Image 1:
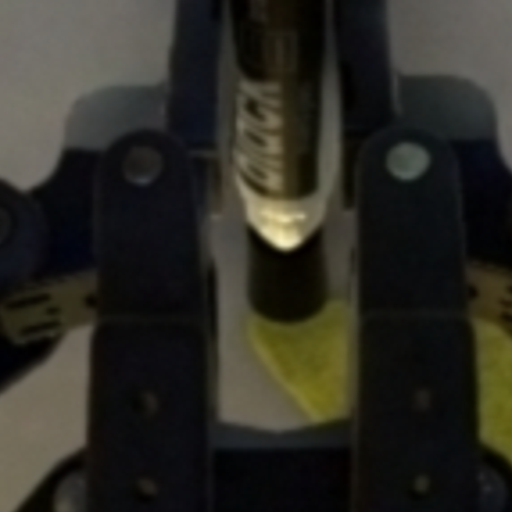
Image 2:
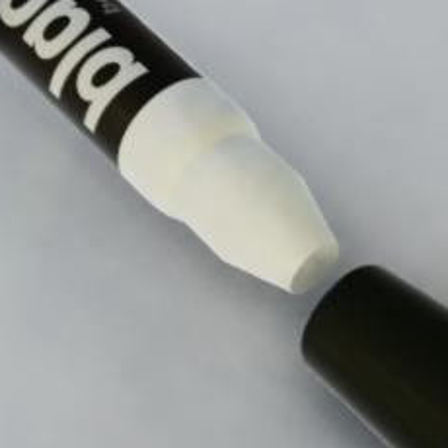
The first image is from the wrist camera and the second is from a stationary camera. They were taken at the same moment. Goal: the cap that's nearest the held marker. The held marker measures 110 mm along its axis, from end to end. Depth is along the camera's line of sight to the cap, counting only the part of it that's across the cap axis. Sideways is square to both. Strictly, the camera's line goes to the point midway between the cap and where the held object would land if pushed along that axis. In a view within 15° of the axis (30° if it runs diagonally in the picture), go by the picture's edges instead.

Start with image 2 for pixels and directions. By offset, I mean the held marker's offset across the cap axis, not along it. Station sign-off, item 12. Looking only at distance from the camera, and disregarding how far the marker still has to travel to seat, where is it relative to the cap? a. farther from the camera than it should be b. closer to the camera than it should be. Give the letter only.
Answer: b
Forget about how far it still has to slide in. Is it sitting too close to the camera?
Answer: Yes
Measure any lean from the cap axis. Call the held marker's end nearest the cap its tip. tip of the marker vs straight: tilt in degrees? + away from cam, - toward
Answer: +7°
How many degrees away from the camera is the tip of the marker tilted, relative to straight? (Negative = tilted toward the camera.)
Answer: 7°
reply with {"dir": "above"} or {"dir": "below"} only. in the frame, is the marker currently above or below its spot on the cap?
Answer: {"dir": "above"}
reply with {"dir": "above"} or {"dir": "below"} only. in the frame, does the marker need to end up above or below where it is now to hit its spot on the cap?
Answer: {"dir": "below"}
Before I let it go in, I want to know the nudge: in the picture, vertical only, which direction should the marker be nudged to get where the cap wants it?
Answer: Down
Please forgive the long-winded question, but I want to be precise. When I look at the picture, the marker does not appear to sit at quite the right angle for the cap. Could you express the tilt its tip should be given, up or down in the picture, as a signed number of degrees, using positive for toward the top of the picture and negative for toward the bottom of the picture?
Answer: +6°
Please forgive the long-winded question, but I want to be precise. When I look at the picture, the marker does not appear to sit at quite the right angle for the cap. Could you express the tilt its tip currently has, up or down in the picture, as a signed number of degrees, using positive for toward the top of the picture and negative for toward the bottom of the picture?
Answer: -6°
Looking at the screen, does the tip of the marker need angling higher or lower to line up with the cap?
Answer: Higher
